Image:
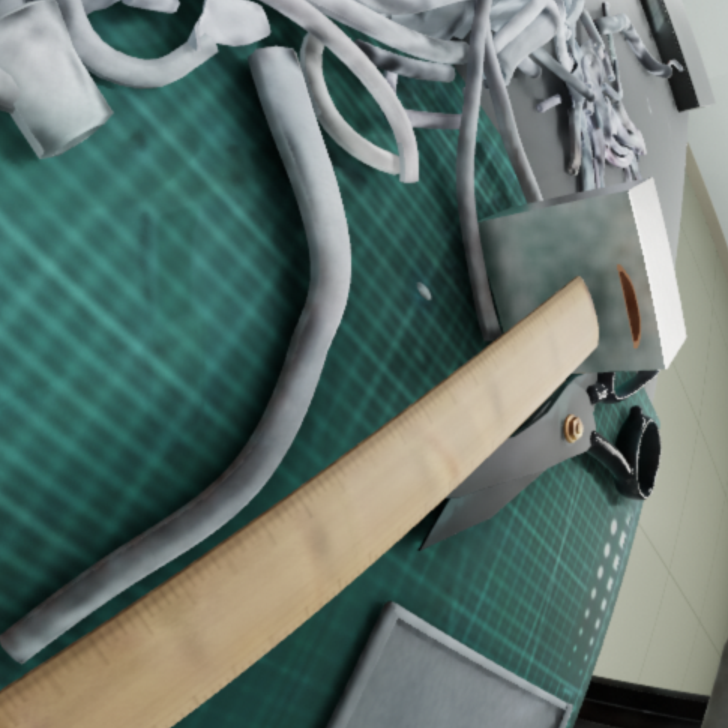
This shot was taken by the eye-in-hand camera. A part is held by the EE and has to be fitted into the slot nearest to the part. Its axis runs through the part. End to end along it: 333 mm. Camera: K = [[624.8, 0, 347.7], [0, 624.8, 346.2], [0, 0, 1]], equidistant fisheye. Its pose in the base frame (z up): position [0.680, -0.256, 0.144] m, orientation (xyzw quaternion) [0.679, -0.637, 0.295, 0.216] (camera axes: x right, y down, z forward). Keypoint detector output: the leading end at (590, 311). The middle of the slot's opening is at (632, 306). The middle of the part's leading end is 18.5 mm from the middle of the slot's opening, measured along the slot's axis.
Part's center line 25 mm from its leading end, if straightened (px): (562, 336)
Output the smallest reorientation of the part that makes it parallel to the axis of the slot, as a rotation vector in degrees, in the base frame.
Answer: [3, 1, -2]
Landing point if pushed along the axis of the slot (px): (608, 295)
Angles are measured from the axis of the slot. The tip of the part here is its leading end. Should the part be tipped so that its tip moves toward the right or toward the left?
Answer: Its tip should move toward the left.
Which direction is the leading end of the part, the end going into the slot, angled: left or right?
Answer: right
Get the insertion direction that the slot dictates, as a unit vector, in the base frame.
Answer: [0.46, -0.89, 0.00]
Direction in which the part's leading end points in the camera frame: [0.68, -0.41, 0.60]
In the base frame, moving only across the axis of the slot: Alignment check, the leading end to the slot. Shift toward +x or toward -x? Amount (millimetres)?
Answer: 5 mm -x
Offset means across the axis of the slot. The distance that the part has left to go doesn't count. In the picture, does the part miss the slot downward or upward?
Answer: It misses upward in the picture.
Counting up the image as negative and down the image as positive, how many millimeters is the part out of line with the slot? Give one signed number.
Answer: -1 mm
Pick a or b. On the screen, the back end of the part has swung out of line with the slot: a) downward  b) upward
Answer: a
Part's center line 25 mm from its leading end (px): (559, 339)
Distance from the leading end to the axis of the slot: 10 mm
